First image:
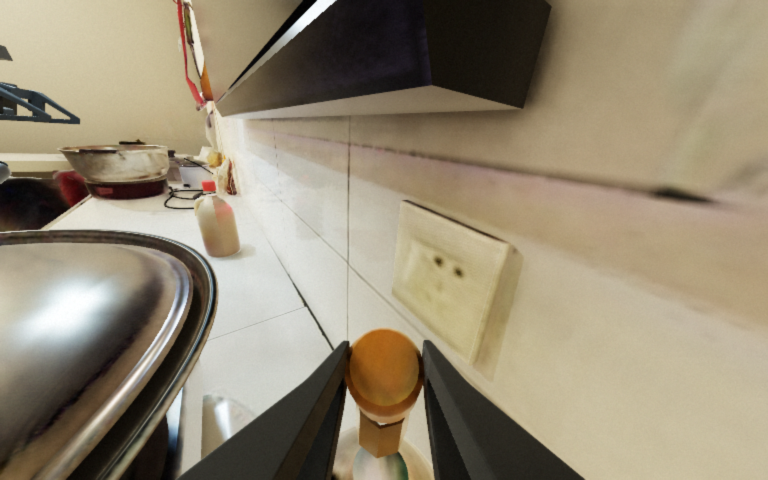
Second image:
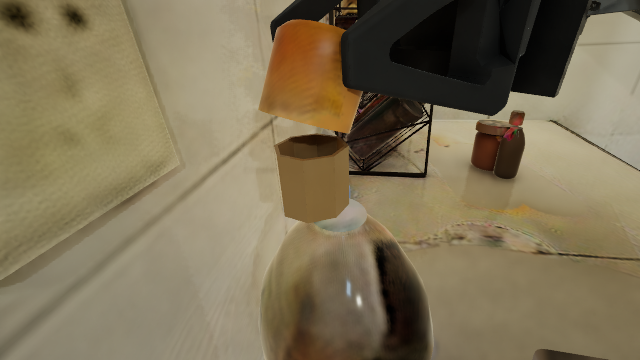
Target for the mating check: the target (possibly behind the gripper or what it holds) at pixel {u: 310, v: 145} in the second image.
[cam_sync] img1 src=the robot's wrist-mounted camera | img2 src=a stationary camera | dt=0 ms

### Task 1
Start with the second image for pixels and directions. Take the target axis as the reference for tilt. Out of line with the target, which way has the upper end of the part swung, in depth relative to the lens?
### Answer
Away from the lens
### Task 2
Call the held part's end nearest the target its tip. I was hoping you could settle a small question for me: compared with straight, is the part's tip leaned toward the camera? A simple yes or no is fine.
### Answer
Yes
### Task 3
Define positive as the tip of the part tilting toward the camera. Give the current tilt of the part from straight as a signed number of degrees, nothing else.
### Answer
13
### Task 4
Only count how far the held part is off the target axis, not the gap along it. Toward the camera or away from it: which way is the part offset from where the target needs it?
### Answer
Toward
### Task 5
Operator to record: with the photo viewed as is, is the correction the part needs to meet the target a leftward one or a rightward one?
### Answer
Rightward
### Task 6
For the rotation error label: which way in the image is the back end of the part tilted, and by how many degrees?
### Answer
Right, 18°
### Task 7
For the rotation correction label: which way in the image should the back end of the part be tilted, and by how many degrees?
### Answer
Left, 18°
